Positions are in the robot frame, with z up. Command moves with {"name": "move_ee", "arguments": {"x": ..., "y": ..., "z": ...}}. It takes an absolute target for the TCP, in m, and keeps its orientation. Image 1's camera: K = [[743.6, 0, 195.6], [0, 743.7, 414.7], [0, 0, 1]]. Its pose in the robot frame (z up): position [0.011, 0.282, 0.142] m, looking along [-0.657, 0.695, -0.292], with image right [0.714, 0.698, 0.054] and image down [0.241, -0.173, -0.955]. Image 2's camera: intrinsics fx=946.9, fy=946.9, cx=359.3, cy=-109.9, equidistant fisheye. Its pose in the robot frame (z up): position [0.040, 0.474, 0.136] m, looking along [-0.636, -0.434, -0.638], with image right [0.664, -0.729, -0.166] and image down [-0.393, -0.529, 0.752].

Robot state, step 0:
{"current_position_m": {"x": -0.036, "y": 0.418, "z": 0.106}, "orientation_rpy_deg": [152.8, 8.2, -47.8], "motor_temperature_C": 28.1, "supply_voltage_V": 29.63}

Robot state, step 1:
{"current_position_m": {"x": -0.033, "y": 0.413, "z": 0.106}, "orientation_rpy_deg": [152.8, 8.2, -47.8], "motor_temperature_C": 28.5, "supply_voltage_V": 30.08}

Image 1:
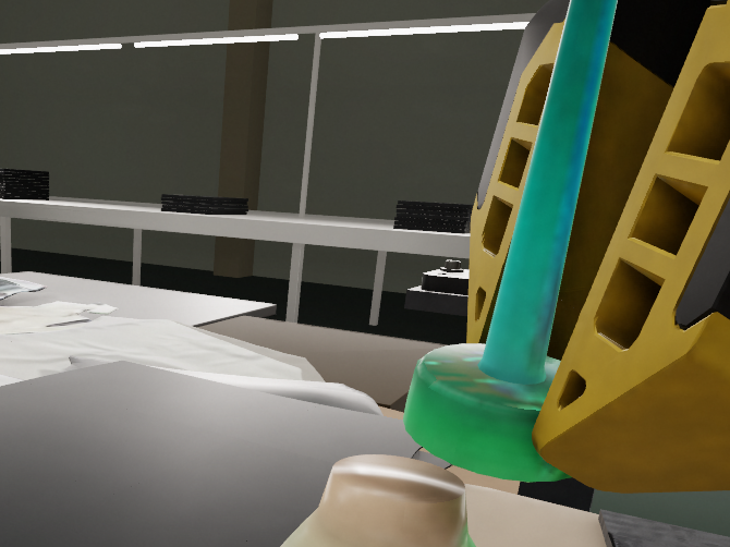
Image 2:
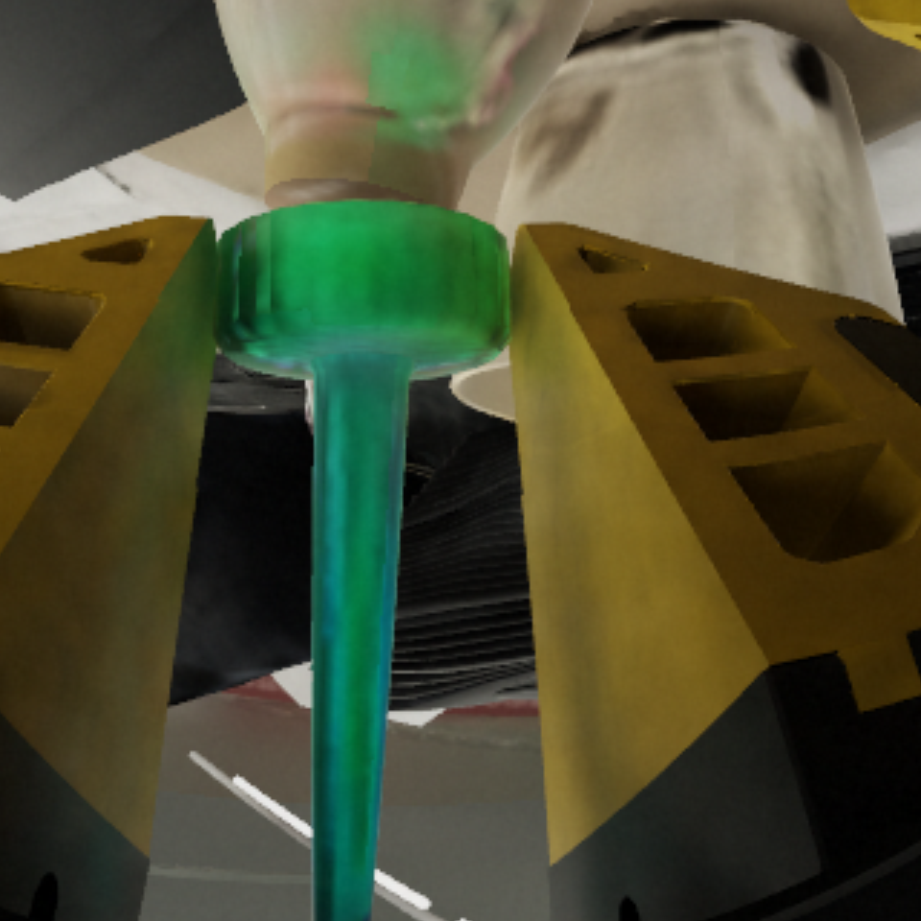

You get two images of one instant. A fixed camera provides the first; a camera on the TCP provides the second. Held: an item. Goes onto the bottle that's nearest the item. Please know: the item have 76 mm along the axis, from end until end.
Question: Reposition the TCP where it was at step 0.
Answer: {"name": "move_ee", "arguments": {"x": -0.036, "y": 0.418, "z": 0.106}}
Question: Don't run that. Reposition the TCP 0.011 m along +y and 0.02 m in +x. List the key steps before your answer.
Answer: Now at {"x": -0.033, "y": 0.413, "z": 0.106}
Move by {"x": 0.020, "y": 0.011, "z": 0.000}
x: -0.033 + 0.020 = -0.013
y: 0.413 + 0.011 = 0.424
z: 0.106 + 0.000 = 0.106
Answer: {"name": "move_ee", "arguments": {"x": -0.013, "y": 0.424, "z": 0.106}}
